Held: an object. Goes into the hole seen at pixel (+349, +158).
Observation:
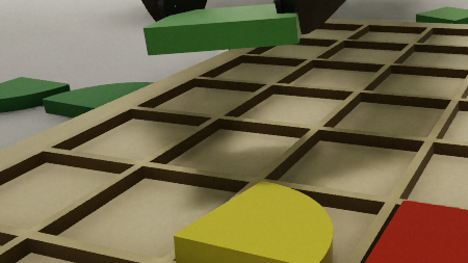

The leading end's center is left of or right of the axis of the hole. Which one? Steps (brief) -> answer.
Leading end at x=235, y=37, hole at x=349, y=158
Gap along the axis ≈ 30.6 mm
Pushed straight in, it lands at x=251, y=175
Its miss has a component of 98.7 px left
Scale that way ≈ 4.55 px/mm
Offset = 98.7 / 4.55 = 21.7 mm
=> left
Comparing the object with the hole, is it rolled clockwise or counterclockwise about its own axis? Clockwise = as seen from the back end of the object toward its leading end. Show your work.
Across its leading end, its midline runs from x=167, y=42 to x=301, y=32
Matched to the hole, that would run from x=180, y=37 to x=294, y=37
So it's rolled about 24° counterclockwise
=> counterclockwise
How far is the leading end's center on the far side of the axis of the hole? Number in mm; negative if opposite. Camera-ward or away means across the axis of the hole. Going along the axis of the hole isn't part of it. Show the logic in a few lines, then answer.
Leading end at x=235, y=37, hole at x=349, y=158
Gap along the axis ≈ 30.6 mm
Pushed straight in, it lands at x=251, y=175
Its miss has a component of 6.4 px toward the camera
Scale that way ≈ 2.01 px/mm
Offset = 6.4 / 2.01 = 3.2 mm
=> -3.2
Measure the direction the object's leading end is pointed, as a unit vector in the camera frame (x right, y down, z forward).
[0.06, 0.96, 0.26]
